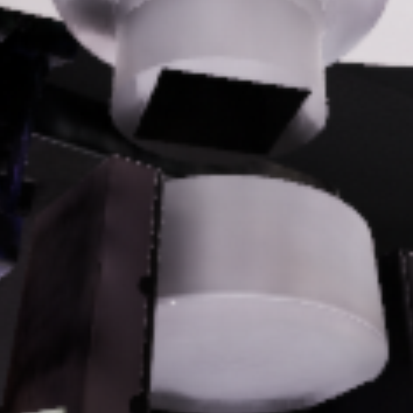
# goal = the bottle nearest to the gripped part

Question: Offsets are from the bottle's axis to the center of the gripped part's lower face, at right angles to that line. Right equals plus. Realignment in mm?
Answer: -1.1 mm
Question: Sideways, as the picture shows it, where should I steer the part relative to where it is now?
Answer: Further left
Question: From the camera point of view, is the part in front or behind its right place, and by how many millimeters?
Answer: Behind, 7.0 mm
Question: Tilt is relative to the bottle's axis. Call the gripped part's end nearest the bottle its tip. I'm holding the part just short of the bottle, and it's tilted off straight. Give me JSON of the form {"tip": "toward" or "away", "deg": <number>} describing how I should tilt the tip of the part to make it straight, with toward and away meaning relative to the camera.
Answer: {"tip": "toward", "deg": 5.5}
